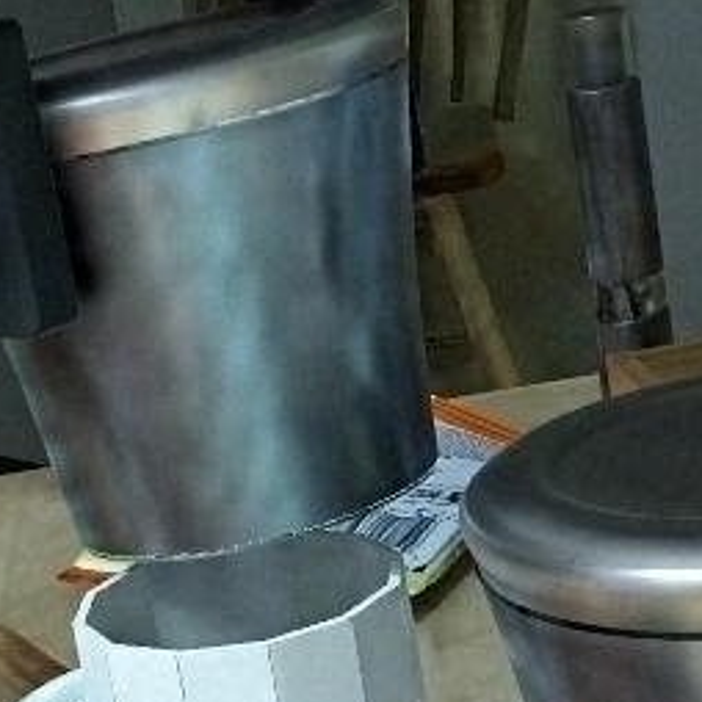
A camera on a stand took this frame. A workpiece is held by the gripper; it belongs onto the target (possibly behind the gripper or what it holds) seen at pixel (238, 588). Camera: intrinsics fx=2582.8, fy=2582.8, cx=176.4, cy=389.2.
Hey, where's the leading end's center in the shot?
[258, 497]
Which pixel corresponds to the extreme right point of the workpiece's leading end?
[439, 454]
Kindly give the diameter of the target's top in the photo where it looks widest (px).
333
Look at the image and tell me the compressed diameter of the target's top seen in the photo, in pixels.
112
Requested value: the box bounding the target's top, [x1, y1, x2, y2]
[76, 529, 402, 654]
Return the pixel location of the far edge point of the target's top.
[230, 535]
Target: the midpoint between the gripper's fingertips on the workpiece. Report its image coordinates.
[194, 292]
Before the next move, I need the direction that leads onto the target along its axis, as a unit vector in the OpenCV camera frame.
[0.18, 0.95, 0.26]
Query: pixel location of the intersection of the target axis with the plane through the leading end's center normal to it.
[228, 532]
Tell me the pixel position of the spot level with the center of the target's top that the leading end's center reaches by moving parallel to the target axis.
[268, 552]
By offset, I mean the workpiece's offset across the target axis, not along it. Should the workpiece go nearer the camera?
Yes
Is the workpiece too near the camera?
No
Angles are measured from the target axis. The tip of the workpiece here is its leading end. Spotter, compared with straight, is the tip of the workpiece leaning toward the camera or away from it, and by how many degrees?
Toward the camera, 3°
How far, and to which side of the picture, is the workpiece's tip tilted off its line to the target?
3° to the right
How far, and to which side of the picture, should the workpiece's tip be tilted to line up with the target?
3° to the left
